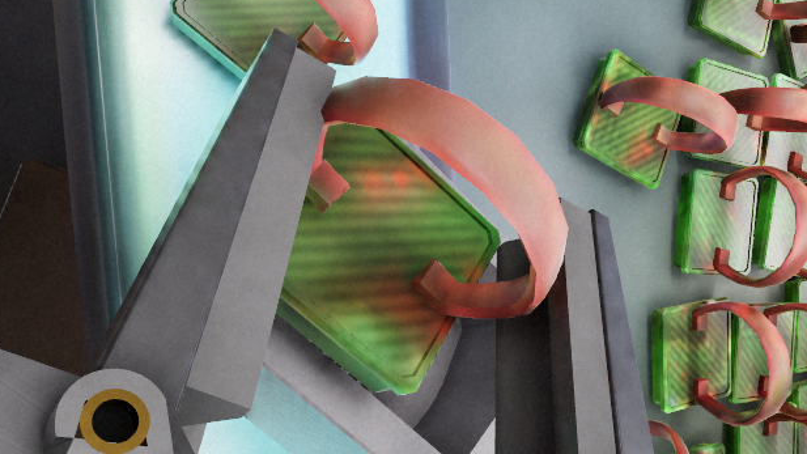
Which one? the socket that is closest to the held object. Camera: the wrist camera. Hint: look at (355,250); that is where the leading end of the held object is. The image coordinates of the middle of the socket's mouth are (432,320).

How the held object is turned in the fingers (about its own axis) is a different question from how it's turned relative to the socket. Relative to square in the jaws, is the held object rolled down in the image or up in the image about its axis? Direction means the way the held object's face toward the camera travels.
Up
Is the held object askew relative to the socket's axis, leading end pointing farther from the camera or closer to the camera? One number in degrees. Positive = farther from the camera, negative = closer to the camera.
1
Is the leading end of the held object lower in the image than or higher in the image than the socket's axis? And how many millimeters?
Higher, 18.2 mm
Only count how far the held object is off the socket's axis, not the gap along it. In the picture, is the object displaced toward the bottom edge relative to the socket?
No
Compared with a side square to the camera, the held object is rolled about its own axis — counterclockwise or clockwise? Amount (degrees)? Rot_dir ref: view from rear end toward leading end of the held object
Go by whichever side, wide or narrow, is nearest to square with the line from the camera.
Counterclockwise, 20 deg
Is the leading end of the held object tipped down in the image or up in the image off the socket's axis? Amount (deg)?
Down, 5 deg
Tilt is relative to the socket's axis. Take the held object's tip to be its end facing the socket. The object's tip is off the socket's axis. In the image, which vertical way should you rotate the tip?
Up
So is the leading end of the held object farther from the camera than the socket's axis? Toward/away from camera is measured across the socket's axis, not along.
No
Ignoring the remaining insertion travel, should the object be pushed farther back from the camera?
Yes.
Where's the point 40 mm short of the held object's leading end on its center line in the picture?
(469,180)
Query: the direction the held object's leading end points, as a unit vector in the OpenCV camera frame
[-0.50, 0.30, 0.81]
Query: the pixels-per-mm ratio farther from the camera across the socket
3.8
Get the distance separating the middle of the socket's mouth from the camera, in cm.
16.1 cm
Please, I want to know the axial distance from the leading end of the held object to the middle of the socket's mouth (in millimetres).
6.1 mm
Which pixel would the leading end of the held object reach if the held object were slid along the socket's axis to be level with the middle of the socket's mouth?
(341,256)
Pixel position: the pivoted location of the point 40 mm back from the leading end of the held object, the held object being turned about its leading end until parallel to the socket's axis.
(481,199)
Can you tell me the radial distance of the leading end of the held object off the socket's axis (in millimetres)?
25.2 mm
